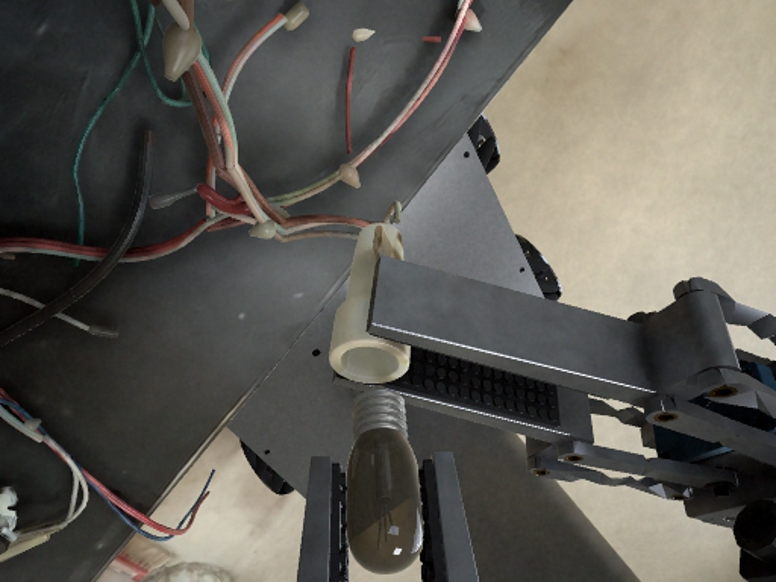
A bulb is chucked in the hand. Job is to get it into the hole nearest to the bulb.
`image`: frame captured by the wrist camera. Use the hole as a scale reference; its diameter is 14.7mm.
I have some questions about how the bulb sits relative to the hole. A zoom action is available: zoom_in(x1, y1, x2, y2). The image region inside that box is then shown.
zoom_in(230, 292, 520, 582)
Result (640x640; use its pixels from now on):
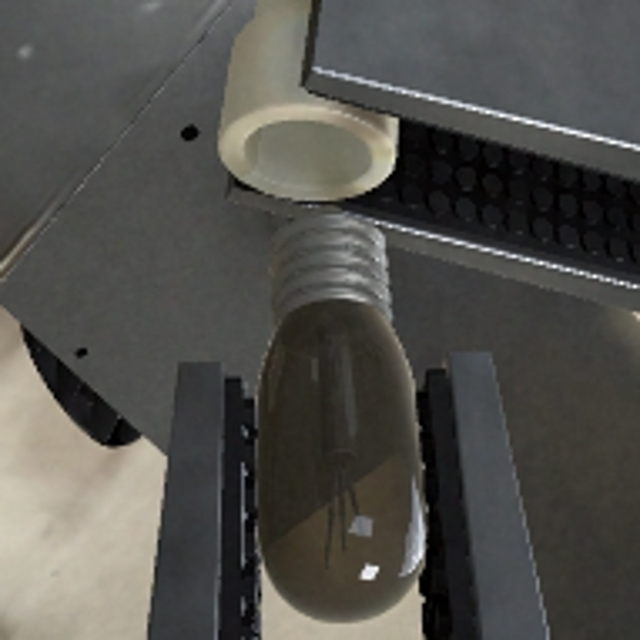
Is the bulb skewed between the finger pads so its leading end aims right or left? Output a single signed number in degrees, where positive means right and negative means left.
0
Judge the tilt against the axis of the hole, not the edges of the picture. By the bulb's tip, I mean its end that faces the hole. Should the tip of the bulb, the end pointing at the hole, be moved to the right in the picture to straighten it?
Yes
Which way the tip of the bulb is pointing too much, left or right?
It points too much to the left.
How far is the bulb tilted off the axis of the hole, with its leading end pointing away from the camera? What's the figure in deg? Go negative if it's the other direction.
8
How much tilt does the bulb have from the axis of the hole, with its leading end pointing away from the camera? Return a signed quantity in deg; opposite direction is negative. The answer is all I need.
8
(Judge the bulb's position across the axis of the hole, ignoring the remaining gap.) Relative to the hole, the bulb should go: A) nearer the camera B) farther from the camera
A
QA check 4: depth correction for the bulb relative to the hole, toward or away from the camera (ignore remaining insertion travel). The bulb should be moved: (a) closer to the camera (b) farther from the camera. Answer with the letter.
a
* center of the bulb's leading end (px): (325, 213)
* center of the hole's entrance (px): (306, 158)
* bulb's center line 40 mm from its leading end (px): (344, 553)
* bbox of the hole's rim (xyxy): [243, 122, 369, 190]
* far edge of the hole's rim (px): (303, 190)
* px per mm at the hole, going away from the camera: 4.4
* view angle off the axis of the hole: 58°
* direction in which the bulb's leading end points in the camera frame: [-0.06, -0.68, 0.73]
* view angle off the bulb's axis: 53°
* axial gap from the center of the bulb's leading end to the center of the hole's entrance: 4.6 mm
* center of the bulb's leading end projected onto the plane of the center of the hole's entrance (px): (328, 180)
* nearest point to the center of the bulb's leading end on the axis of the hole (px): (303, 191)
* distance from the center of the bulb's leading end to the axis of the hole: 5.6 mm
